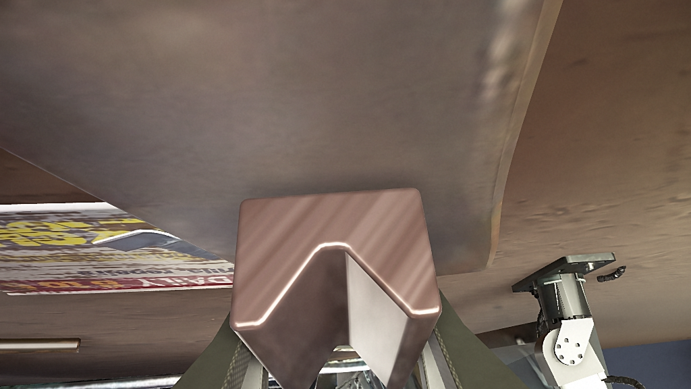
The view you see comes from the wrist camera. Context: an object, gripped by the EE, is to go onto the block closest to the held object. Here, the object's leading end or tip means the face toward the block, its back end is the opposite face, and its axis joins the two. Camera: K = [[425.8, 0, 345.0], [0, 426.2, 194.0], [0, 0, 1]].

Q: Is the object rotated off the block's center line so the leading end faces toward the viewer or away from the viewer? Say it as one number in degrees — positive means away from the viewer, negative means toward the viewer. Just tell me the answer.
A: 10
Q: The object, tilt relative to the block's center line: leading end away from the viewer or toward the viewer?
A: away
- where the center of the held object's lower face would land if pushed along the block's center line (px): (335, 231)
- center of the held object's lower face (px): (337, 264)
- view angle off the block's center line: 70 degrees
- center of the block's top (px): (339, 224)
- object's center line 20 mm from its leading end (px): (339, 315)
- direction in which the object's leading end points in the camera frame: [-0.06, -0.83, 0.56]
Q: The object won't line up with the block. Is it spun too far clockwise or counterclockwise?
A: It's spun 12° too far clockwise.
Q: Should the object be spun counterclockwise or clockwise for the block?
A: Counterclockwise
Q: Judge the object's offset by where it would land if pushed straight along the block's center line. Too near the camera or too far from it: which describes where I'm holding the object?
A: Too far from it.
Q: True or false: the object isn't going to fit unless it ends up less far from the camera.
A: True
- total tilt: 10 degrees
